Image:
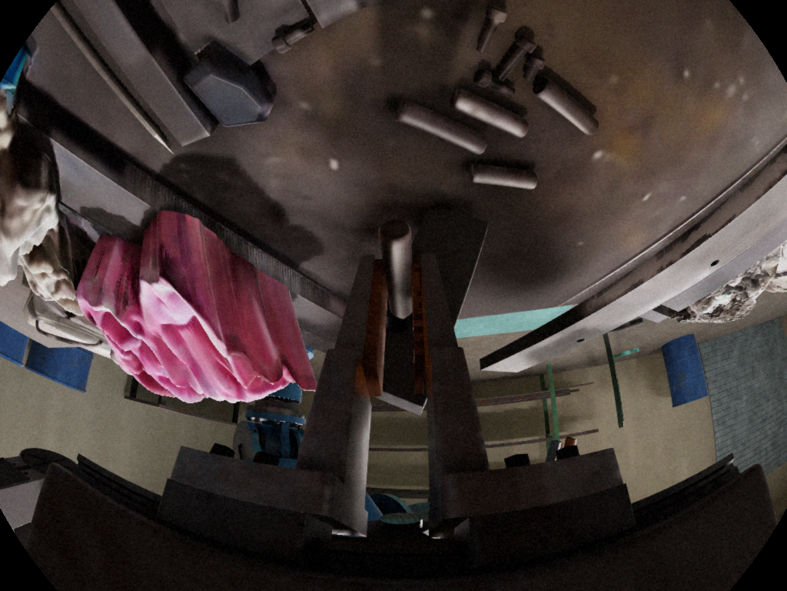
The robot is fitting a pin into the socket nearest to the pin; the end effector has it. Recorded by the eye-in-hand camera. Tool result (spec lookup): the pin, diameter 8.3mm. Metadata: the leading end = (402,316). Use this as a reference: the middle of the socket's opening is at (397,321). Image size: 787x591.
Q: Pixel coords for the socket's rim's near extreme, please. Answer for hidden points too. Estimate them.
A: (398,332)
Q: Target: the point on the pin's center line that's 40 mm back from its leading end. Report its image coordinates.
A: (395,238)
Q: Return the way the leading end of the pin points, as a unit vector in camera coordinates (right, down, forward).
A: [0.07, 0.57, 0.82]
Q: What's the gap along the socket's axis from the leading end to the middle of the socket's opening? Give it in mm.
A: 5 mm
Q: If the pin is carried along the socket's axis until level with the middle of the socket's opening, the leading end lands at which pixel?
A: (402,321)
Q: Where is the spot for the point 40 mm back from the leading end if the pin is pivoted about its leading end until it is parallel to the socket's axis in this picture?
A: (398,252)
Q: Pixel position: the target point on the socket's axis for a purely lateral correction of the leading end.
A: (397,316)
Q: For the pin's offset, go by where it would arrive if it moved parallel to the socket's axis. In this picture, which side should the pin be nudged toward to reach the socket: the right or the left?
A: It should be nudged toward the left.
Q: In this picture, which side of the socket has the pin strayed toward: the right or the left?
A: It has strayed toward the right.
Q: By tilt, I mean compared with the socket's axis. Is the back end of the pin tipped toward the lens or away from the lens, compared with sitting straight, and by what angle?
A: Away from the lens, 7°
